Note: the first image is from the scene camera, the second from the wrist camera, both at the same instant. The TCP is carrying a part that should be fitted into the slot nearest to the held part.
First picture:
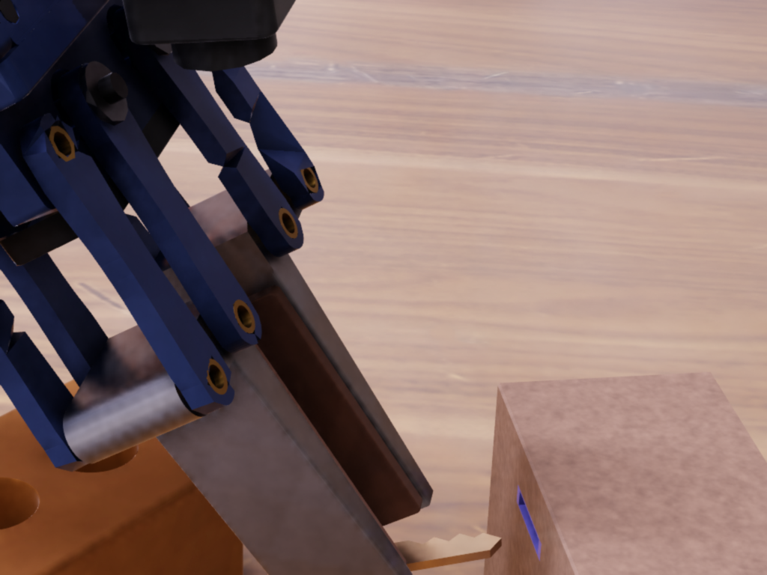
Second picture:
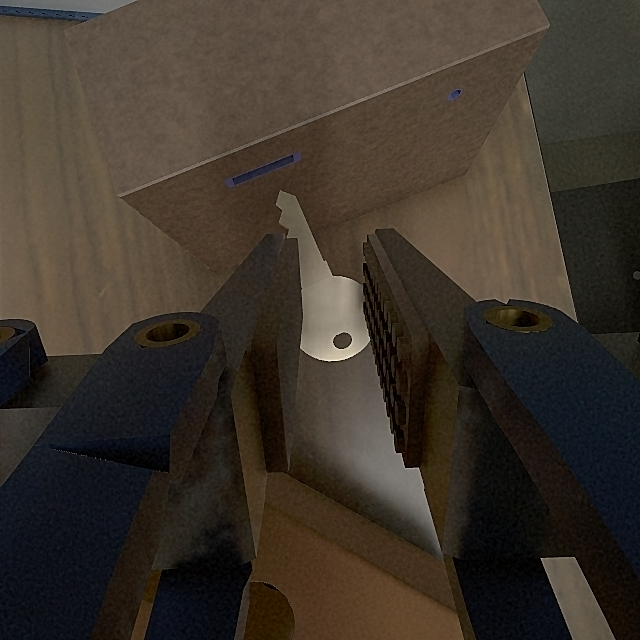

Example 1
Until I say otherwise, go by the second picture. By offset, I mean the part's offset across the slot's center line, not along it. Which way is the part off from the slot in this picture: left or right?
right
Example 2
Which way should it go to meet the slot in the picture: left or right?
Left
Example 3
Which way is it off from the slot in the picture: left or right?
Right
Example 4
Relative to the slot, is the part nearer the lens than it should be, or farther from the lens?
Farther
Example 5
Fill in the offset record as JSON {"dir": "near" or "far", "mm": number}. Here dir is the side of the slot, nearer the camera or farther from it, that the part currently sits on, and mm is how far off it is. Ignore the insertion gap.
{"dir": "far", "mm": 2.8}
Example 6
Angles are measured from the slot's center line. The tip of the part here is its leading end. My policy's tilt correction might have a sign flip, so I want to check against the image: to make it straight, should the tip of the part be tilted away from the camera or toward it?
The tip should be tilted away from the camera.
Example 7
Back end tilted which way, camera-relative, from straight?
Away from the camera.
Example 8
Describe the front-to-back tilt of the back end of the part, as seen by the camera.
Leaning away from the camera
